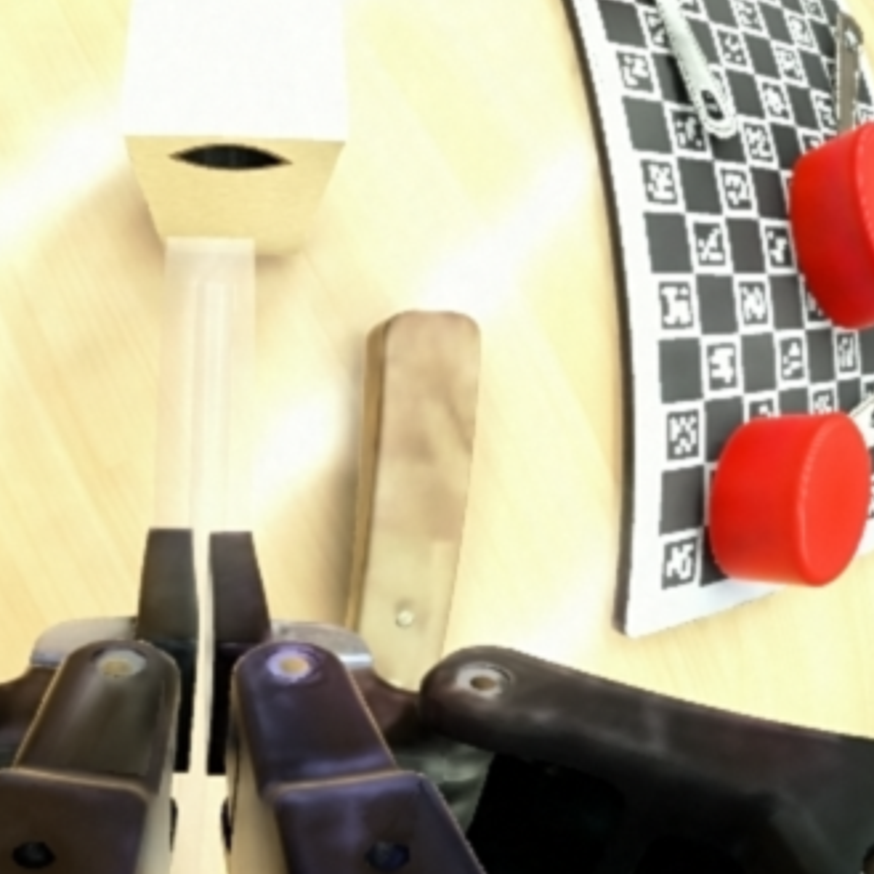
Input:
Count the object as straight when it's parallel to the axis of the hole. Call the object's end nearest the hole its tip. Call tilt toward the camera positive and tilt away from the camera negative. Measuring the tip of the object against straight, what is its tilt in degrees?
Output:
+14°
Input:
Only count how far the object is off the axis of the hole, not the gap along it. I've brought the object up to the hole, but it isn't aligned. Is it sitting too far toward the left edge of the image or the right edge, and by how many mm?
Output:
The left edge, 3 mm
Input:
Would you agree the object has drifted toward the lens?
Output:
Yes
